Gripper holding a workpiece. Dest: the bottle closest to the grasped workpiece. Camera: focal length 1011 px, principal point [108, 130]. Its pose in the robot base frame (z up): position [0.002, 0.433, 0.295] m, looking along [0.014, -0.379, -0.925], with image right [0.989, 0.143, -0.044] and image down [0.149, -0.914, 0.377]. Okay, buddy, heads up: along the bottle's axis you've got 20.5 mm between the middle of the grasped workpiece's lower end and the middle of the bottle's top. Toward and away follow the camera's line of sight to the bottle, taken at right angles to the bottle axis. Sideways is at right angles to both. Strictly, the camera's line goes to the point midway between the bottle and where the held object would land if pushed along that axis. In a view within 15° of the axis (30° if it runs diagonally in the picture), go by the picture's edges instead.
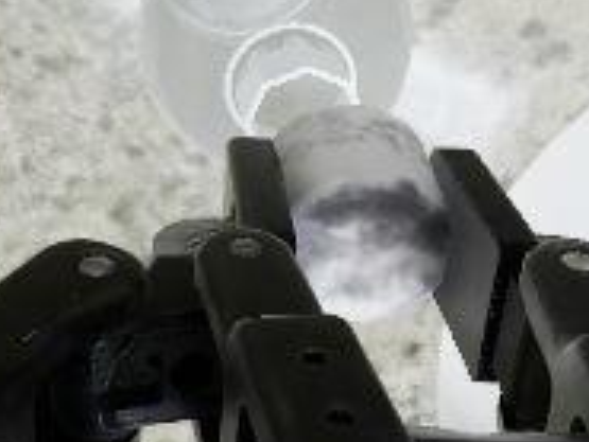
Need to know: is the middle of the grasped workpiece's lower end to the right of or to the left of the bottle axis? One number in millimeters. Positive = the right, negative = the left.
+2.9

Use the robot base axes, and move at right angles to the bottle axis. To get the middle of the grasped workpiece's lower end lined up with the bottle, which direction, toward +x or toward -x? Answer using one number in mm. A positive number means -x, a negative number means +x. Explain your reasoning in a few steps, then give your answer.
Move to the right ≈ -2.9 mm, along [0.85, 0.53, 0.00]
Move further from the camera ≈ -2.7 mm, along [0.53, -0.85, 0.00]
x: -2.9 × 0.85 + -2.7 × 0.53 = -3.9 mm
Answer: +3.9

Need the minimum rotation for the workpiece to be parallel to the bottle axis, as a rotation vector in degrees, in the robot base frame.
[-10, 0, 0]

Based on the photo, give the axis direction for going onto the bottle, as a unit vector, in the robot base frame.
[0.00, 0.00, -1.00]

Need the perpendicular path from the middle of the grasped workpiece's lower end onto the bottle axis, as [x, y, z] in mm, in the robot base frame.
[-3.9, 0.8, 0.0]

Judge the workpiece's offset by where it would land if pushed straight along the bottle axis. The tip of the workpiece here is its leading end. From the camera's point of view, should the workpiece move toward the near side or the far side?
Toward the near side.

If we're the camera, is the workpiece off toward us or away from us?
away from us

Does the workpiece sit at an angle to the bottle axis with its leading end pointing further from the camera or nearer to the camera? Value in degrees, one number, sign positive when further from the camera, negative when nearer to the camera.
-9

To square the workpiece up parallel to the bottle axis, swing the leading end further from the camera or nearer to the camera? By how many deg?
9 degrees further

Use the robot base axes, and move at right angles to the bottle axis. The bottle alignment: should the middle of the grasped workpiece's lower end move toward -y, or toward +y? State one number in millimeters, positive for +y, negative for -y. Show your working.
Move to the right ≈ -2.9 mm, along [0.85, 0.53, 0.00]
Move further from the camera ≈ -2.7 mm, along [0.53, -0.85, 0.00]
y: -2.9 × 0.53 + -2.7 × -0.85 = 0.8 mm
Answer: +0.8

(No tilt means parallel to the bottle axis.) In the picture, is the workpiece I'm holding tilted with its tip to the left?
No

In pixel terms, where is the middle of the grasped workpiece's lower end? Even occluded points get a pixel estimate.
[342, 176]

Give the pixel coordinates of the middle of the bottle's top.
[304, 124]

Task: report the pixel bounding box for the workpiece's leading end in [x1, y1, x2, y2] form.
[258, 104, 428, 242]

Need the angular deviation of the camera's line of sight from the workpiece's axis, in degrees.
36

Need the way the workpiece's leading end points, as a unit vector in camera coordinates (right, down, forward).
[0.06, -0.53, 0.84]

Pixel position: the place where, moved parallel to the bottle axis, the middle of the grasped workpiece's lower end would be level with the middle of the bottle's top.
[323, 131]

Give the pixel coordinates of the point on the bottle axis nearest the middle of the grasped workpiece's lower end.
[320, 168]
